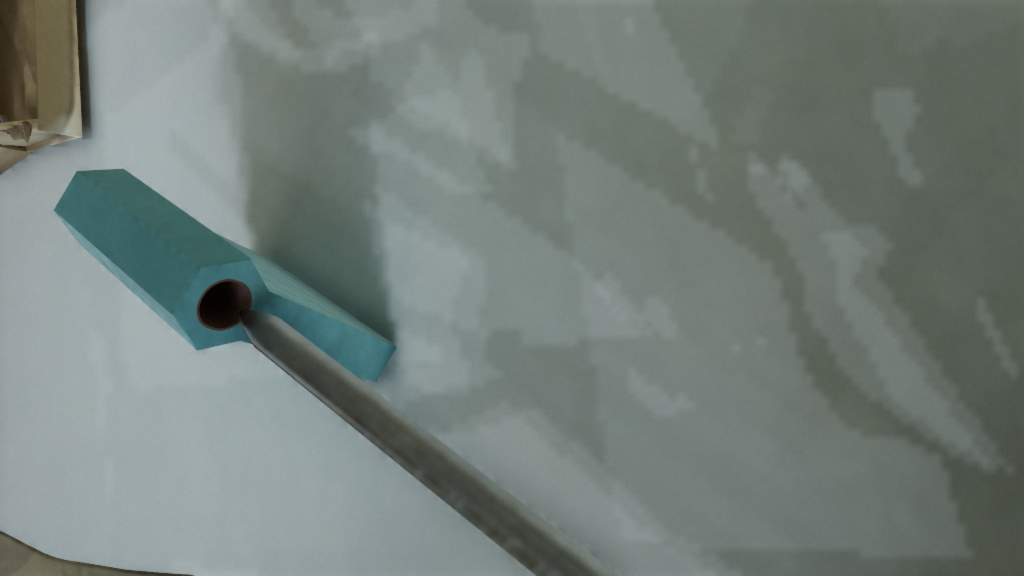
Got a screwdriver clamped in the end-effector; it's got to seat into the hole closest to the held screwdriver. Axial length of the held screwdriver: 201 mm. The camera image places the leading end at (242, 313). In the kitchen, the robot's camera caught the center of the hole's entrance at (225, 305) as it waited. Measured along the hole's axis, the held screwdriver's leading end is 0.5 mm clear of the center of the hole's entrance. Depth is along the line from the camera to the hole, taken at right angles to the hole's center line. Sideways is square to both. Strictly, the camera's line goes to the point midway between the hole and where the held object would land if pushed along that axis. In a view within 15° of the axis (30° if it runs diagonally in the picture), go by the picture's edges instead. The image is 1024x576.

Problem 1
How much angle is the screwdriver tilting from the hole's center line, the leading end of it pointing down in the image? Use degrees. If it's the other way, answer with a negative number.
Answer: 0

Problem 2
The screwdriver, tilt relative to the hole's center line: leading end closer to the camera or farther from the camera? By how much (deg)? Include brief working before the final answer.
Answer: Leading end at (242, 313)
50 mm back along its center line: (446, 477)
If it were straight, that would be at (437, 466)
The difference has a component of 15.1 px farther from the camera
At about 3.98 px/mm, that's 15.1 / 3.98 = 3.8 mm
Its rear end leans asin(3.8 / 50) = 4° that way, so its leading end points closer to the camera
Final answer: closer, 4 degrees

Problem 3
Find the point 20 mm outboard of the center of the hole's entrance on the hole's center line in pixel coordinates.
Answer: (291, 358)

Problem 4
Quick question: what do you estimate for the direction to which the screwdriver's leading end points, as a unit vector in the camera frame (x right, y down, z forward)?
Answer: [-0.74, -0.43, 0.52]

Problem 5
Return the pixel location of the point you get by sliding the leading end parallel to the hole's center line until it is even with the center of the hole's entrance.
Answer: (241, 311)
